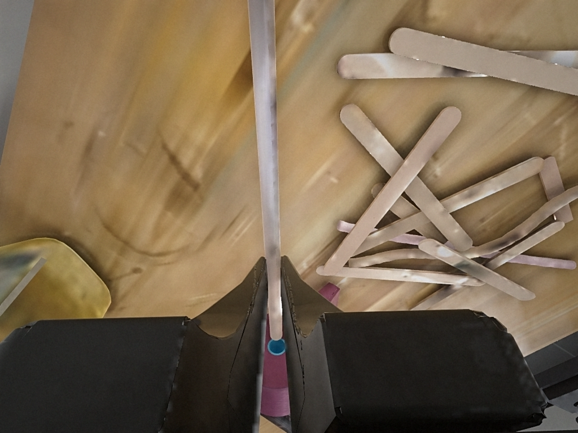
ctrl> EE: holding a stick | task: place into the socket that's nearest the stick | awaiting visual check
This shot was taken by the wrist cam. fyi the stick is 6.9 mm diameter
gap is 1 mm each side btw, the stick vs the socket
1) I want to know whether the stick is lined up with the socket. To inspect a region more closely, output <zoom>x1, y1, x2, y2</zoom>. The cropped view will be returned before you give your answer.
<zoom>220, 300, 320, 400</zoom>
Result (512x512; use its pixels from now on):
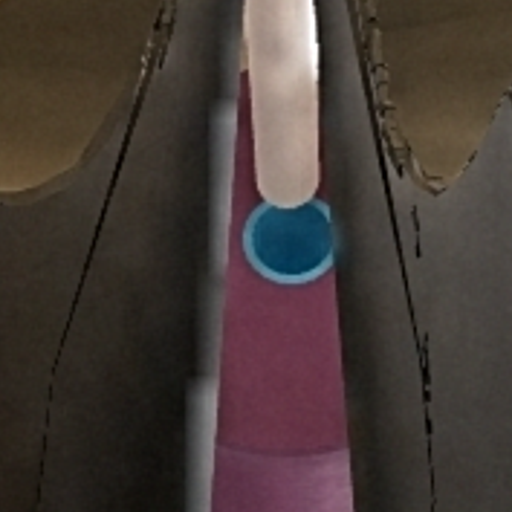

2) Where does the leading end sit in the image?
(288, 181)

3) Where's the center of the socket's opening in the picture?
(292, 237)

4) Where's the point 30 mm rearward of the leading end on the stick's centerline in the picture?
(280, 18)

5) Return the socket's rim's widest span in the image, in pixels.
81 px

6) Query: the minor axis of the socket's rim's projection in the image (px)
74 px

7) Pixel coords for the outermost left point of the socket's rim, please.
(251, 238)

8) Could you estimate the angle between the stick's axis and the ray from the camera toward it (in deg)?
31°

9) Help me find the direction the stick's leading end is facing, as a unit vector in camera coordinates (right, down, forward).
[0.00, 0.78, 0.62]

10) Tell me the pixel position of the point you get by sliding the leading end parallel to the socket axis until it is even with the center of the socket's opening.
(288, 195)

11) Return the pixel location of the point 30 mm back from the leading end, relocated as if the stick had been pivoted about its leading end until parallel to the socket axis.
(284, 10)

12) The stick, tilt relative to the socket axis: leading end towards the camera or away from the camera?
away

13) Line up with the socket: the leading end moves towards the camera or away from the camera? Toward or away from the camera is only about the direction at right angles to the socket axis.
towards

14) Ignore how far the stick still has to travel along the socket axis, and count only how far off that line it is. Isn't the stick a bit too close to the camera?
No

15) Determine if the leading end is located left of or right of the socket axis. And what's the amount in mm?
left, 0.4 mm
